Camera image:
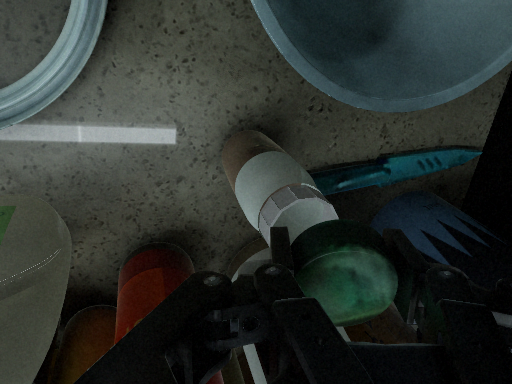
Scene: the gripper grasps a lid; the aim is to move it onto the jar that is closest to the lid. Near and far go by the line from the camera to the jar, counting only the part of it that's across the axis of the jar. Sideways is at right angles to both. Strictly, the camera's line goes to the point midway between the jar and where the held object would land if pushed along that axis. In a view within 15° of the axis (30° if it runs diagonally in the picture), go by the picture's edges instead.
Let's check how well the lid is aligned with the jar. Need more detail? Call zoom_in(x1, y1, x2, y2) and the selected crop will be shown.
zoom_in(250, 100, 480, 330)
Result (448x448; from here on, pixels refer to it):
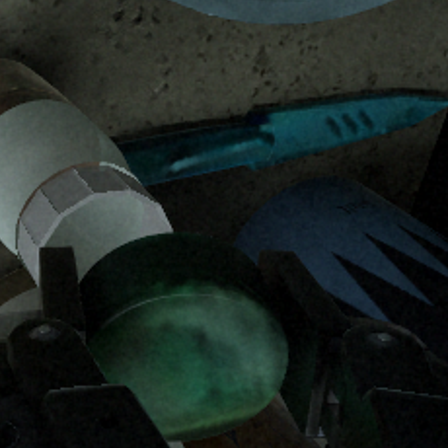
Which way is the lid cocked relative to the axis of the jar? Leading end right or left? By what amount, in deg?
17° right
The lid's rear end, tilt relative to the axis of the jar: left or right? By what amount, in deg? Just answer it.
17° left
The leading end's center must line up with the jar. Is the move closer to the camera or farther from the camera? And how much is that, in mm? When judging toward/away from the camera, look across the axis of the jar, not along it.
0.5 mm farther
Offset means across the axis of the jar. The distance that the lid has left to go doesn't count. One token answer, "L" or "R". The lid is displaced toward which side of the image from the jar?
R
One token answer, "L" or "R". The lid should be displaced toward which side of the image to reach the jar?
L
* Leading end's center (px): x=168, y=311
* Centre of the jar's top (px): x=105, y=256
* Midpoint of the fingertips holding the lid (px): x=160, y=287
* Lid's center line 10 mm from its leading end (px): x=175, y=345
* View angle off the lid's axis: 42°
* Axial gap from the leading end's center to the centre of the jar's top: 27.6 mm
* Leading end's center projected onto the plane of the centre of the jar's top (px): x=116, y=246
